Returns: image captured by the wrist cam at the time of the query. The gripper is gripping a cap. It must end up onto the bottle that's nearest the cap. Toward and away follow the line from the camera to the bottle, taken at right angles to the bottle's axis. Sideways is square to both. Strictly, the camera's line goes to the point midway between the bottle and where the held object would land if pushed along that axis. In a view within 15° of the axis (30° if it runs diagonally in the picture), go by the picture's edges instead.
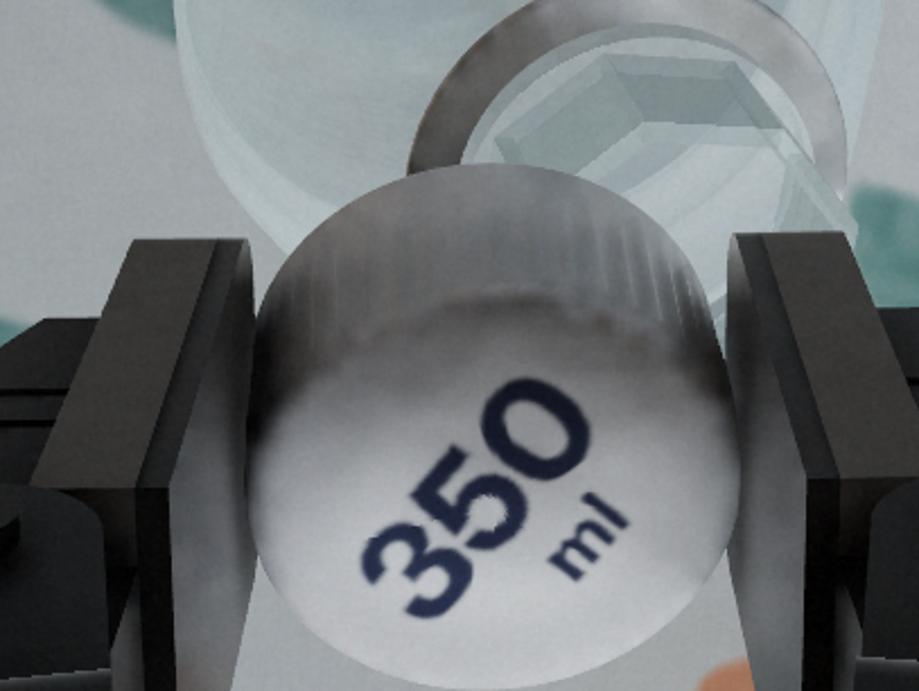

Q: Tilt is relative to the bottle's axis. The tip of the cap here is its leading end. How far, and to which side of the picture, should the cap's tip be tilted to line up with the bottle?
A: 8° to the left
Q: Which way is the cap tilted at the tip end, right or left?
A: Right
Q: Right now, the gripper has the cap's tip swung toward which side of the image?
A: Right
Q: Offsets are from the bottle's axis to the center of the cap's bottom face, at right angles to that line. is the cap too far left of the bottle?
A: yes
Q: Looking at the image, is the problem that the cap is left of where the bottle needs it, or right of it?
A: It's left of it.
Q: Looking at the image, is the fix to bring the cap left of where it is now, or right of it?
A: The fix is to bring it right.
